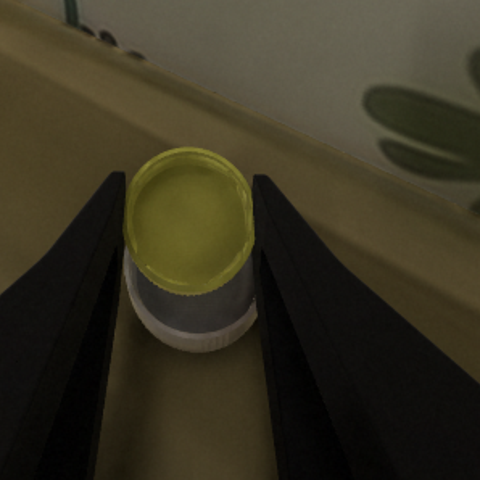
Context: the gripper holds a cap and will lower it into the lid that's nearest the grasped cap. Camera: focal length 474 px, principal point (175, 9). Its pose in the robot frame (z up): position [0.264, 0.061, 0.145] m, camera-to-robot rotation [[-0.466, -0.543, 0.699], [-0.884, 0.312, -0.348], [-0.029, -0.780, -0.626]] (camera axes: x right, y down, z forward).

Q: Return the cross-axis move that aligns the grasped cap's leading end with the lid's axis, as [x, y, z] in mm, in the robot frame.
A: [2.1, -3.3, 0.0]
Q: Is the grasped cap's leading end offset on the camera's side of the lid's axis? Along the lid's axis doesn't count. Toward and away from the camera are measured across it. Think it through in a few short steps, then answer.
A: Bottom at (188, 223), lid at (196, 254)
Gap along the axis ≈ 23.7 mm
Pushed straight in, it lands at (189, 267)
Its miss has a component of 13.1 px towards the camera
Scale that way ≈ 3.82 px/mm
Offset = 13.1 / 3.82 = 3.4 mm
Answer: Yes
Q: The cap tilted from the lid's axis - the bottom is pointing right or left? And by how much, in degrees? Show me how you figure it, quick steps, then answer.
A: Bottom at (188, 223)
10 mm back along its center line: (189, 214)
If it were straight, that would be at (187, 201)
The difference has a component of 1.2 px right
At about 4.49 px/mm, that's 1.2 / 4.49 = 0.3 mm
Its rear end leans asin(0.3 / 10) = 2° that way, so its bottom points left
Answer: Left, 2 degrees
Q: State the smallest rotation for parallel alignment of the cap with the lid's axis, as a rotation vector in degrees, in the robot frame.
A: [6, 15, 0]
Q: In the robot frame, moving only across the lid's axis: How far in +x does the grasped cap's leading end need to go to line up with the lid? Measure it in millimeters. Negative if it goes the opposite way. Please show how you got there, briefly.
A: Move right ≈ 1.9 mm, along [-0.48, -0.88, 0.00]
Move away from the camera ≈ 3.4 mm, along [0.88, -0.48, 0.00]
x: 1.9 × -0.48 + 3.4 × 0.88 = 2.1 mm
Answer: 2.1
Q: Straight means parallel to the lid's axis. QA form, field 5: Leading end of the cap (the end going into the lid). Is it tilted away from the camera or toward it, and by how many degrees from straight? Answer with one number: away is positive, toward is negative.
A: 16°
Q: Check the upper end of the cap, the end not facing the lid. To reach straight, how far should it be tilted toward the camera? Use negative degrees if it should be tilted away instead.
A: -16°
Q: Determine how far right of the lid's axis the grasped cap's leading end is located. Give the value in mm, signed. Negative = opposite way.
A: -1.9
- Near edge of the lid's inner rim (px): (197, 334)
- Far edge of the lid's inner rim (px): (195, 190)
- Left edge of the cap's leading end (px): (126, 223)
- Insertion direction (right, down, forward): [0.03, 0.78, 0.63]
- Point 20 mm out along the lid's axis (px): (196, 217)
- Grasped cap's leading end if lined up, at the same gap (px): (196, 210)
